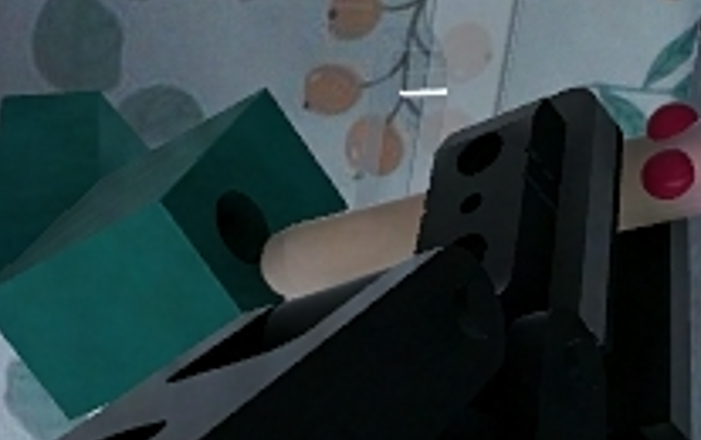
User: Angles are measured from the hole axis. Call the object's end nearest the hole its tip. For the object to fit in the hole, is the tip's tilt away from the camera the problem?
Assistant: Yes
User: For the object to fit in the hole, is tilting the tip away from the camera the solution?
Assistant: No
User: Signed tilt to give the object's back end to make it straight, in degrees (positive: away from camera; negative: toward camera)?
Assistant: +7°
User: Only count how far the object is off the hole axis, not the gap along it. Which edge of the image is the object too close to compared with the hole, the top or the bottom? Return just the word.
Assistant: bottom
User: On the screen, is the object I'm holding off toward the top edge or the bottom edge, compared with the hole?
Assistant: bottom
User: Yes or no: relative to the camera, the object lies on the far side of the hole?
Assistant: No
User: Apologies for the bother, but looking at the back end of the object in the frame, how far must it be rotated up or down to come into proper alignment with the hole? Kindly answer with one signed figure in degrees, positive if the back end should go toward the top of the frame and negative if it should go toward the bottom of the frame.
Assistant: +8°
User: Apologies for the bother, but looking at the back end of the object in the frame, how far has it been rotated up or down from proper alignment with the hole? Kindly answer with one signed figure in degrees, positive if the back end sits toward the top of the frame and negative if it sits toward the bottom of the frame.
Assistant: -8°
